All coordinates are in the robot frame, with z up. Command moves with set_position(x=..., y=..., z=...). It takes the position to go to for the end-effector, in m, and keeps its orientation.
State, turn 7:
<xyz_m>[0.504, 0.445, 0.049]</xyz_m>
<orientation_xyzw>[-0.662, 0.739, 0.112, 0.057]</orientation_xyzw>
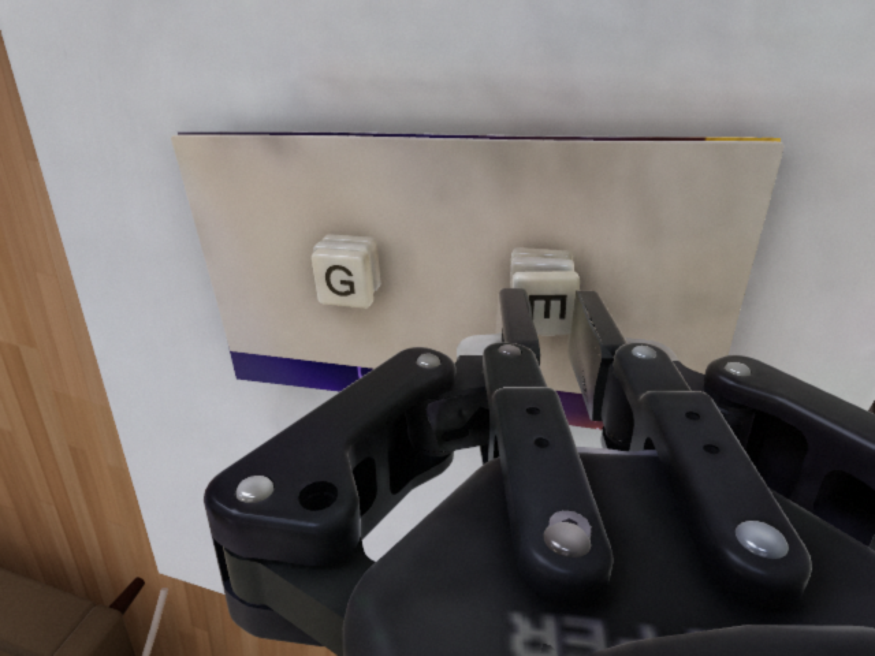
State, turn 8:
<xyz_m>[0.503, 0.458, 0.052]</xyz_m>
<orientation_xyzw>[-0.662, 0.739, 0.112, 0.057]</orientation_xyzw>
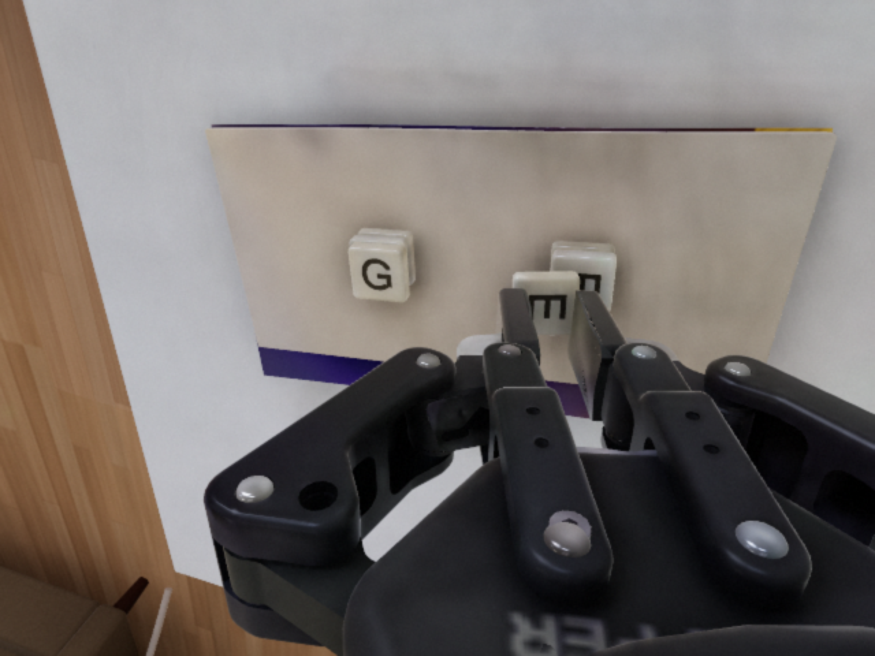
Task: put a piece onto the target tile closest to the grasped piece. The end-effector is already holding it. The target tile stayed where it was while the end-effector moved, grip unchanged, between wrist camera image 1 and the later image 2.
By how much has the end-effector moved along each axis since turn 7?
[-0.001, 0.013, 0.003]

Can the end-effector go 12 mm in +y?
set_position(x=0.503, y=0.470, z=0.052)
